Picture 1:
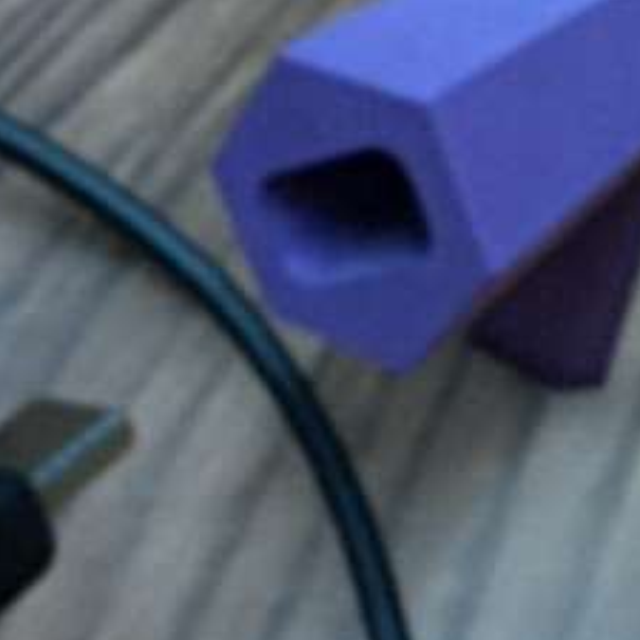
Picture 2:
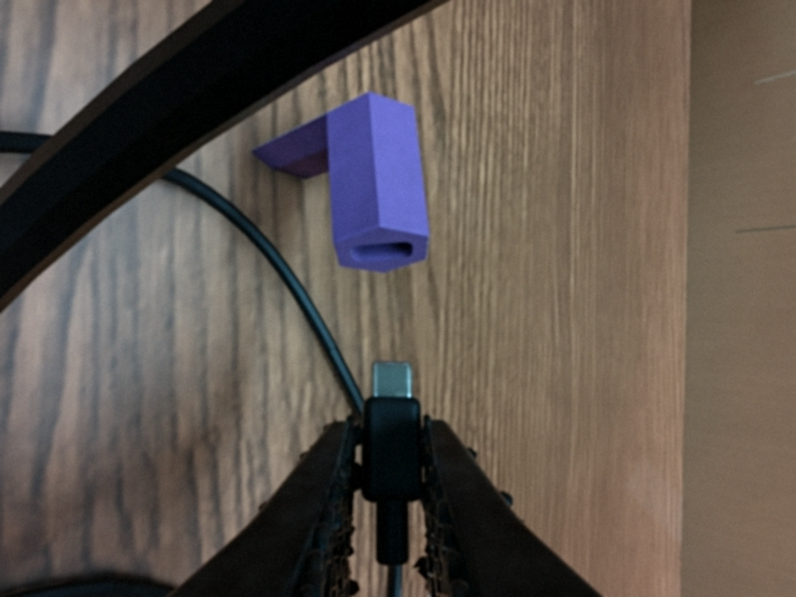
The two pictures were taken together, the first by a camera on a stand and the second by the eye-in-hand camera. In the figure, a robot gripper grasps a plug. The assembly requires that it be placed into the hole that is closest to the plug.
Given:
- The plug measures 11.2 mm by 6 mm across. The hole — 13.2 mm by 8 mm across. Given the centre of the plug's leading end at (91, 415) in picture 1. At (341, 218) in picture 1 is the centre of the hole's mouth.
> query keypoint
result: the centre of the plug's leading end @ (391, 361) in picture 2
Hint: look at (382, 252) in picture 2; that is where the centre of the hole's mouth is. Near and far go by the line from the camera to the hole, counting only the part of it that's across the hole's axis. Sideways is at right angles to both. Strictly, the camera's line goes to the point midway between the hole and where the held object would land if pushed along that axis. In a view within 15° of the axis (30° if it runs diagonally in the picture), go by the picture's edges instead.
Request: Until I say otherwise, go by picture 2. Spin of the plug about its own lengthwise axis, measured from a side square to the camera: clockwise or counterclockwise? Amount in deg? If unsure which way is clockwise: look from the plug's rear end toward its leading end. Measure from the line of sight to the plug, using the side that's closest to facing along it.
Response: 10° clockwise

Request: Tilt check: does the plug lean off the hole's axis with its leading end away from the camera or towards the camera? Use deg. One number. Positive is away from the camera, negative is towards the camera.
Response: -1

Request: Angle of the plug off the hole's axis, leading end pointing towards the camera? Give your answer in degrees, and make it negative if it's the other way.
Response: +1

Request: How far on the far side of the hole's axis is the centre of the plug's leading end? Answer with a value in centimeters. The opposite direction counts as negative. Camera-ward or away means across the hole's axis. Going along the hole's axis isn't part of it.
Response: +0.1

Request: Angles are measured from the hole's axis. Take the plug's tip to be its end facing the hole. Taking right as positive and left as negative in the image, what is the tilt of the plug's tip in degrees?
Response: 4°

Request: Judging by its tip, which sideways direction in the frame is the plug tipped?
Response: Right

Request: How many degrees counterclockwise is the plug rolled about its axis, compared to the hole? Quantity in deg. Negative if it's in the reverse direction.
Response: -11

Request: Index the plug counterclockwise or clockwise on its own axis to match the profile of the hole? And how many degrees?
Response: 11° counterclockwise
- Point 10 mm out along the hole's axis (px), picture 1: (245, 287)
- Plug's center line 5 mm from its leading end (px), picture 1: (24, 468)
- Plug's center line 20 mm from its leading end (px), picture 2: (391, 467)
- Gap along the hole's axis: 2.4 cm
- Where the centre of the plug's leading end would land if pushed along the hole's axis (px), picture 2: (382, 253)
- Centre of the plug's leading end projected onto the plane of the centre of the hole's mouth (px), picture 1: (344, 225)

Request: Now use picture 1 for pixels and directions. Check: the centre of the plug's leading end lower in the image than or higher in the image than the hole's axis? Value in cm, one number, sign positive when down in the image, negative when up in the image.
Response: 0.0
